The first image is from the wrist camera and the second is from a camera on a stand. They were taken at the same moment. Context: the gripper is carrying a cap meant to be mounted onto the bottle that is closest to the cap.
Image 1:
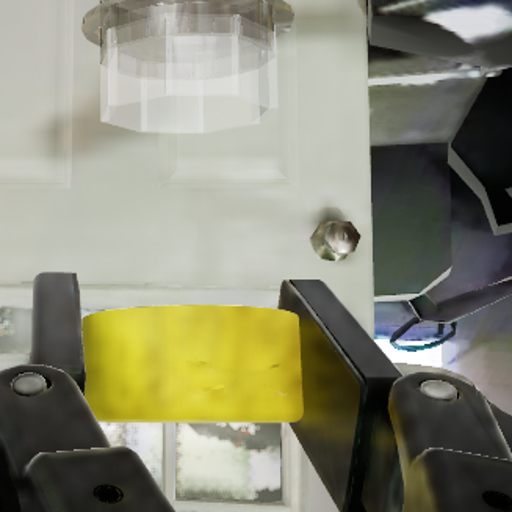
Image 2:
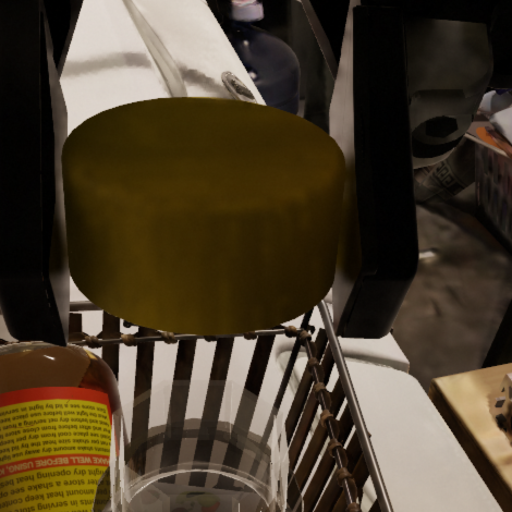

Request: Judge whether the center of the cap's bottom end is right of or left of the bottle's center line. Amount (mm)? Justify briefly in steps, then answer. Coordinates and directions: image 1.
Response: Leading end at [188, 318], bottle at [186, 115]
Gap along the axis ≈ 32.8 mm
Pushed straight on, it lands at [187, 118]
Its miss has a component of 0.5 px right
Scale that way ≈ 6.15 px/mm
Offset = 0.5 / 6.15 = 0.1 mm
=> Right, 0.1 mm
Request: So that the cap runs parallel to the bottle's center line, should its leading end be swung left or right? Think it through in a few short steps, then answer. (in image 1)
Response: Leading end at [188, 318]
10 mm back along its center line: [190, 381]
If it were straight, that would be at [188, 381]
The difference has a component of 1.7 px right
At about 6.39 px/mm, that's 1.7 / 6.39 = 0.3 mm
Its back end leans asin(0.3 / 10) = 2° that way, so its leading end points left
=> Right
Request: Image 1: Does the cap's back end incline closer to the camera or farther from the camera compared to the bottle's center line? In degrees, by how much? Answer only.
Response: Closer, 5 deg
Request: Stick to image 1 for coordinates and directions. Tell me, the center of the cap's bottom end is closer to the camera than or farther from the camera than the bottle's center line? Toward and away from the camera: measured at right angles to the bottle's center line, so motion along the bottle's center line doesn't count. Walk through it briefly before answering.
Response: Image 1: leading end at [188, 318], bottle at [186, 115]
Image 2: leading end at [203, 264], bottle at [199, 436]
Let g be the gap along the axis, d the offset away from image 1's camera, and s the offset to the right in image 1
s ≈ 0.1 mm
In image 1 it looks 32.2 mm out along the axis: 0.97 g + 0.23 d = 32.2
In image 2 it looks 22.4 mm out along the axis: 0.72 g - 0.68 d + 0.14 s = 22.4
Solving: g = 32.8 mm, d = 1.8 mm
=> Farther
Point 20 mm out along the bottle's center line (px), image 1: [187, 237]
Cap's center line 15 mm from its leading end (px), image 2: [204, 153]
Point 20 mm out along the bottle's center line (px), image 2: [199, 334]
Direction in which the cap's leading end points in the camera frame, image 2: [-0.06, 0.77, 0.63]
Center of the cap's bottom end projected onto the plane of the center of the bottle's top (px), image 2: [202, 443]
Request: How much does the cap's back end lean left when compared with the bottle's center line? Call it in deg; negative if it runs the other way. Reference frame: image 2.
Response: -1
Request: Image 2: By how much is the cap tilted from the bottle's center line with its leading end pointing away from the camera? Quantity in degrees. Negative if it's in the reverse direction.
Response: -5
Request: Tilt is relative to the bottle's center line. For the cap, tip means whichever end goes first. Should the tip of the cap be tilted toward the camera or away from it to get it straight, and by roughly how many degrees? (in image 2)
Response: Away from the camera, 5°
